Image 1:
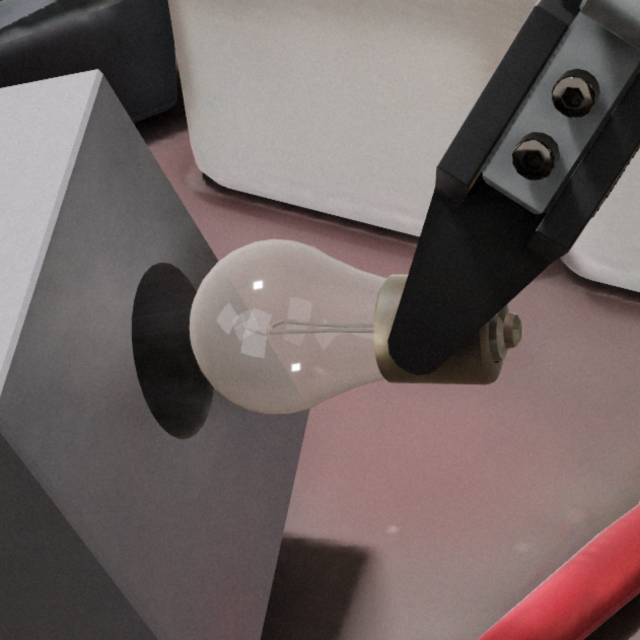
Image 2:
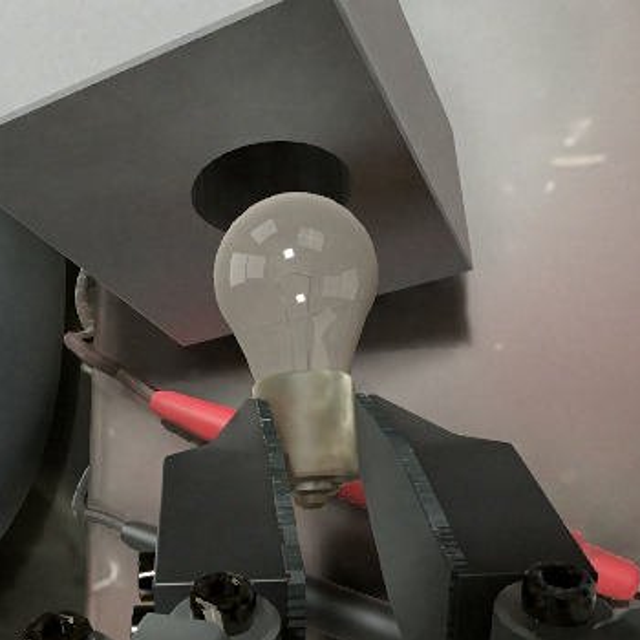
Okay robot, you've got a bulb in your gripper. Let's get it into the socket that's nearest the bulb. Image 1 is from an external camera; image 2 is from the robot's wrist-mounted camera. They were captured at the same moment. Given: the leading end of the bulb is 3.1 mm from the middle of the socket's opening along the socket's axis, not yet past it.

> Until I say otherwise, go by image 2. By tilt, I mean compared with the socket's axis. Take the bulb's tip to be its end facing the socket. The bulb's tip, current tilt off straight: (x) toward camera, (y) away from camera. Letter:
x
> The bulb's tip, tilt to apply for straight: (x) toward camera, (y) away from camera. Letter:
y
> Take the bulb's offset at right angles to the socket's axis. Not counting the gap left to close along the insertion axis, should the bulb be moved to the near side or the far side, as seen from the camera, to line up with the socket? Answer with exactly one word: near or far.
far
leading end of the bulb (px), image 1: (195, 325)
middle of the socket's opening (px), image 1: (174, 350)
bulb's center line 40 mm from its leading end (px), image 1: (461, 329)
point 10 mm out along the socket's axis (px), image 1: (236, 341)
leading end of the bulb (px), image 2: (289, 200)
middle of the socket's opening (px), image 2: (271, 193)
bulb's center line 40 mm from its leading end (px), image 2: (307, 451)
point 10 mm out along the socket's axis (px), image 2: (274, 247)
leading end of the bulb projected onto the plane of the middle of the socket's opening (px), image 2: (288, 183)
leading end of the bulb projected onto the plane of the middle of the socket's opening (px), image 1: (176, 328)
